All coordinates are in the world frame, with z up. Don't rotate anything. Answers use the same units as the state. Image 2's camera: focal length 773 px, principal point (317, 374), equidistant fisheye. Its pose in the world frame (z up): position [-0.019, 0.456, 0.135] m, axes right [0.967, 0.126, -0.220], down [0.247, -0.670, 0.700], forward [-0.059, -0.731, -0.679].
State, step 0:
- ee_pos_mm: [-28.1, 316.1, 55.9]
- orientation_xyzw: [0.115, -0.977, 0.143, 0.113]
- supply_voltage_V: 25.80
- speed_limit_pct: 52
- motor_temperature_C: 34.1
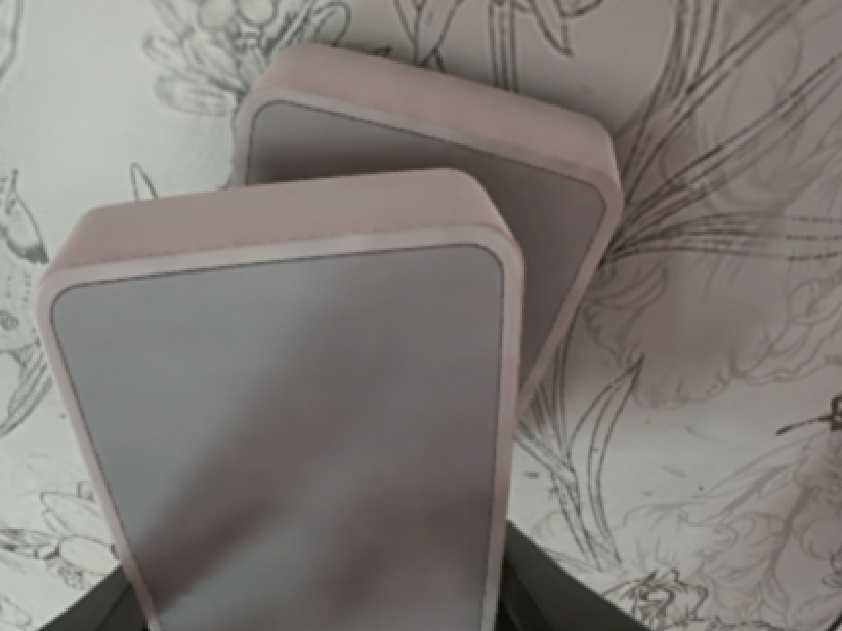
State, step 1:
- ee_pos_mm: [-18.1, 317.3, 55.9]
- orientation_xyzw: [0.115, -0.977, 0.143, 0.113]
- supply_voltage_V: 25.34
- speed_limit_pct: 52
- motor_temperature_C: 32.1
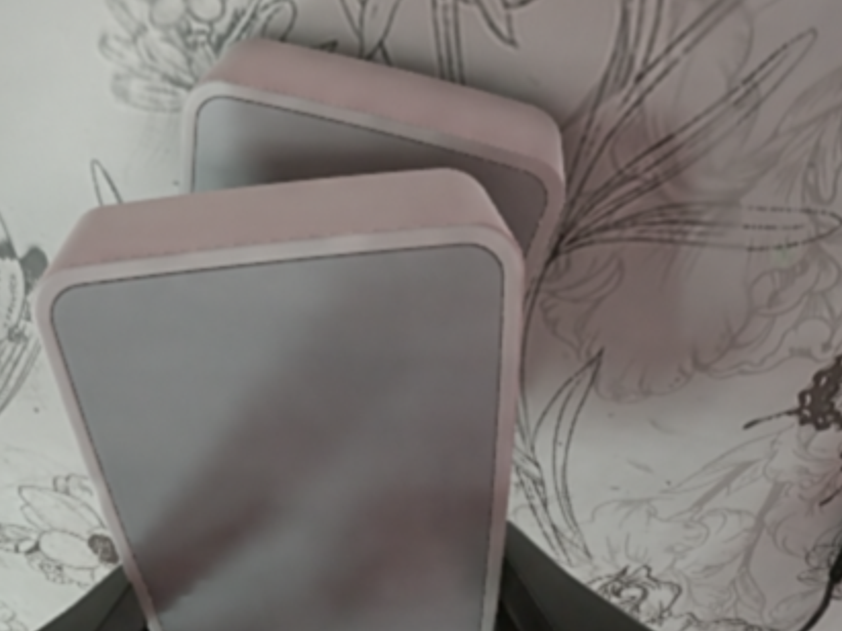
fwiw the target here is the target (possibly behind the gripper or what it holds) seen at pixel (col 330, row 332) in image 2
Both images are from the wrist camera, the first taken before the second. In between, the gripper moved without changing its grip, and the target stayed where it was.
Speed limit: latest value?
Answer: 52%

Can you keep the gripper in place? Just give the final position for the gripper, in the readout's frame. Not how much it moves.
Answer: [-18.1, 317.3, 55.9]

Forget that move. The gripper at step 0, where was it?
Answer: [-28.1, 316.1, 55.9]

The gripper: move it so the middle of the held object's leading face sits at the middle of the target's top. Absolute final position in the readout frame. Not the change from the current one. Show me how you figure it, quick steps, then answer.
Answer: Now at [-18.1, 317.3, 55.9]
Move by [-0.6, 4.2, -23.5]
x: -18.1 - 0.6 = -18.7
y: 317.3 + 4.2 = 321.5
z: 55.9 - 23.5 = 32.4
So: [-18.7, 321.5, 32.4]
